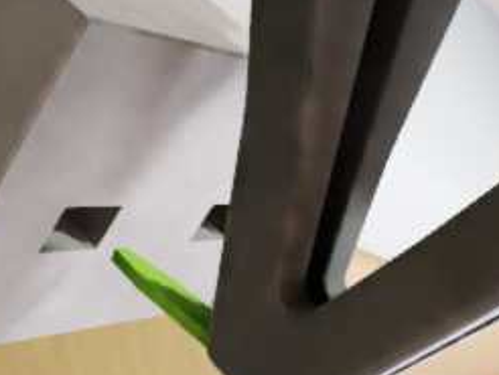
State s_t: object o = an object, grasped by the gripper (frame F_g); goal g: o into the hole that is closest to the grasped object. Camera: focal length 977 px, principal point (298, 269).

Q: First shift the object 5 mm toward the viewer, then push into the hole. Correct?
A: Not yet. Tilt the object's rear end 5.7° to the left and 4.2° away from the viewer, pivoting on its leading end. Roll it 2.4° clockwise, as seen from its rear end. Then make that move, and push it straight in.
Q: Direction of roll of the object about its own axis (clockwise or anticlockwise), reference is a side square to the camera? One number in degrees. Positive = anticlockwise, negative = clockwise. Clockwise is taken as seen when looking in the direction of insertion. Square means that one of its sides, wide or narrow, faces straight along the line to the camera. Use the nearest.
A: +28.3
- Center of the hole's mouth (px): (81, 229)
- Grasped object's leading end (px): (117, 253)
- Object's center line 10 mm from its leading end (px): (167, 293)
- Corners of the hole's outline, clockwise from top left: (65, 207), (122, 206), (96, 249), (38, 253)
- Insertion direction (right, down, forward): [-0.69, -0.65, 0.32]
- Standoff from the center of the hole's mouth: 4 mm
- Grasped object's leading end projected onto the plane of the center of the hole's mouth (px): (101, 236)
